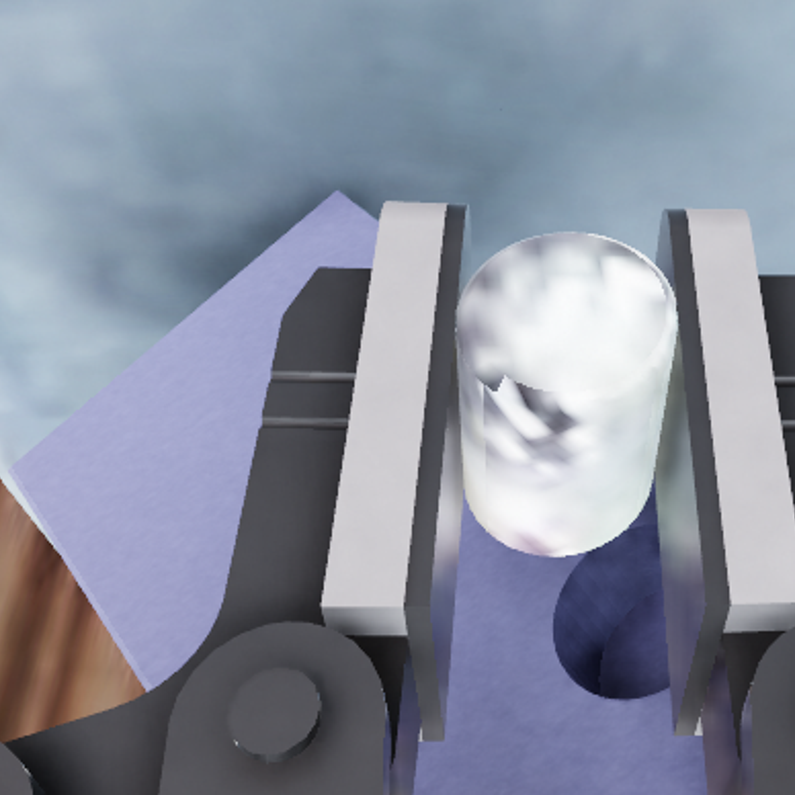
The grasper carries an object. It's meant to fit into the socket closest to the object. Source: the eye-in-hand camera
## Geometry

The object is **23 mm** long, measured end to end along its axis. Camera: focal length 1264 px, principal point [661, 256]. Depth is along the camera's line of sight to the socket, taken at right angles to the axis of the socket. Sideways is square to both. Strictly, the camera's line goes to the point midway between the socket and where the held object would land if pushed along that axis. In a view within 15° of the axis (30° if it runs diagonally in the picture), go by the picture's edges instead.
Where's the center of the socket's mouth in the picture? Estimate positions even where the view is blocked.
[639, 608]
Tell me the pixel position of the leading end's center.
[559, 472]
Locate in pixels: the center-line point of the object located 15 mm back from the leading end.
[565, 373]
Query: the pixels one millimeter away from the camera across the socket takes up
8.8
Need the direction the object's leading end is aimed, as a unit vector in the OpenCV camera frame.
[-0.10, 0.65, 0.75]
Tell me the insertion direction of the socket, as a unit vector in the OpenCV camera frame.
[0.30, 0.62, 0.72]
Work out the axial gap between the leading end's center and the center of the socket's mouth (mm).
22.1
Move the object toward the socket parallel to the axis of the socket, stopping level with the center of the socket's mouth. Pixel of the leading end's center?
[638, 581]
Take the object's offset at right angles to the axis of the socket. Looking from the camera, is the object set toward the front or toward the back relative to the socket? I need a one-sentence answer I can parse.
It is set toward the back.
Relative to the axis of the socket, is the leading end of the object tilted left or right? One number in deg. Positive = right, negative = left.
-19
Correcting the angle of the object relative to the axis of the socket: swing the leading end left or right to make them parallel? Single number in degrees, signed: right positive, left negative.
+19
